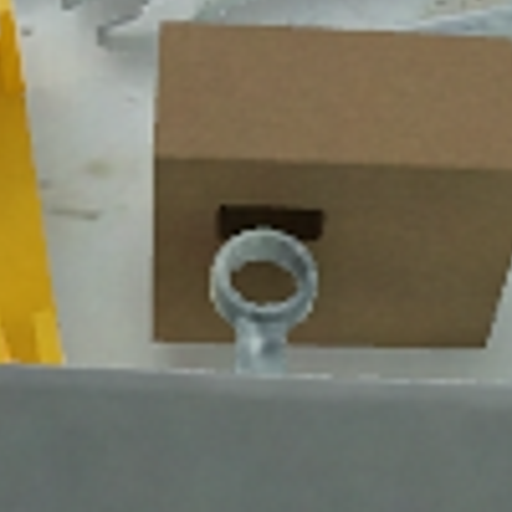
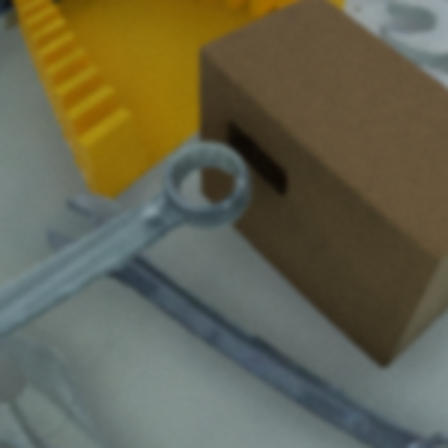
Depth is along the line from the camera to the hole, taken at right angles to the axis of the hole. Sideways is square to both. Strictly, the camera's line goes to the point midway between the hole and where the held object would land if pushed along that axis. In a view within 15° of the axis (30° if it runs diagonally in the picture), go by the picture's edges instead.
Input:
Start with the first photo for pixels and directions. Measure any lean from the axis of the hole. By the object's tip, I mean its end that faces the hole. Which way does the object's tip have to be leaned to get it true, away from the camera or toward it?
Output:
Away
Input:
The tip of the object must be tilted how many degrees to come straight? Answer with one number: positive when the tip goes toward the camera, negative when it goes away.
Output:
-8°
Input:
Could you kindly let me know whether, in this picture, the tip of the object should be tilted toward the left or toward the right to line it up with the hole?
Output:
The tip should be tilted toward the left.
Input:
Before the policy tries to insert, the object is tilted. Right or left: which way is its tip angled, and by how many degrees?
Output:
Right, 4 degrees
